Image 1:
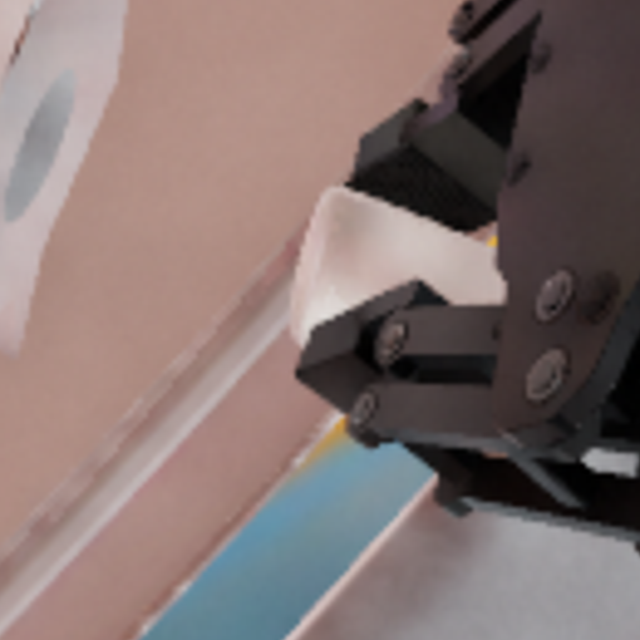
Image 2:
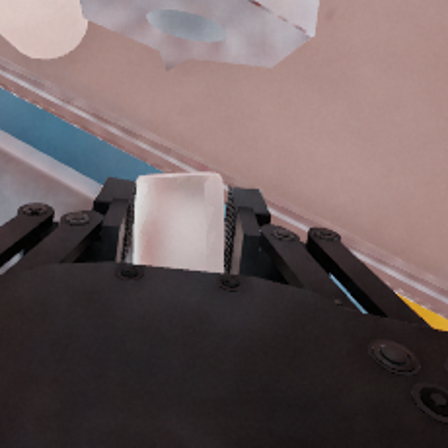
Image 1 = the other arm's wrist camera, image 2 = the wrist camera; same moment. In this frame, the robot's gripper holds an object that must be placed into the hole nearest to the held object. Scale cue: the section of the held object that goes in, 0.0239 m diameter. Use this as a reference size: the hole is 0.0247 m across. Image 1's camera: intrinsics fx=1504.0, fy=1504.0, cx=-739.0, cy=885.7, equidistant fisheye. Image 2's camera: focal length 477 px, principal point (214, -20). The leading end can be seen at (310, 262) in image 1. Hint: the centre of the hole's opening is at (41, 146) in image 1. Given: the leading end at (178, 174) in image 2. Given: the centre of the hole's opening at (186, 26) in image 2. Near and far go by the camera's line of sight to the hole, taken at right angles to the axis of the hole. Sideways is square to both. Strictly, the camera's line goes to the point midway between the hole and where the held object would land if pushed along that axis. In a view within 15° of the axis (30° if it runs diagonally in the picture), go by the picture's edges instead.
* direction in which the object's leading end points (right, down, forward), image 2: [-0.03, -0.94, 0.33]
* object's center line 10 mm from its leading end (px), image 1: (374, 287)
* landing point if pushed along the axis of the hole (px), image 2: (209, 38)
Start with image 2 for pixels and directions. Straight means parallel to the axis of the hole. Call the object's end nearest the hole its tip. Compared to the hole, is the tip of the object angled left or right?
Left.
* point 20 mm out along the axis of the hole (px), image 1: (168, 211)
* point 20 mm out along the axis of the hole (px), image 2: (170, 92)
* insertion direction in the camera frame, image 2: [0.21, -0.88, 0.42]
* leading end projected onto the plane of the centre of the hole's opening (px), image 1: (62, 129)
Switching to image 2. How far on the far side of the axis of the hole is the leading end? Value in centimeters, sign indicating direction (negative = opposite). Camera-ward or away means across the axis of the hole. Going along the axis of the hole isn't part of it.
0.6
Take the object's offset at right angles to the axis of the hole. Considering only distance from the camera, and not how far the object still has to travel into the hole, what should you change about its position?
Move it closer to the camera
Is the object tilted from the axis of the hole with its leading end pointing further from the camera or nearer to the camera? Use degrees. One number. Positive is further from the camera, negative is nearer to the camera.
-5
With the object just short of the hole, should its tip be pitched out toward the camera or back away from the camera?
Back away from the camera
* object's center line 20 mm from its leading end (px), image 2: (179, 256)
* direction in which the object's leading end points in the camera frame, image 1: [-0.87, -0.34, 0.36]
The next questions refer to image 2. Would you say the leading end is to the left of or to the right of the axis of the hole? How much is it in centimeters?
right, 0.8 cm
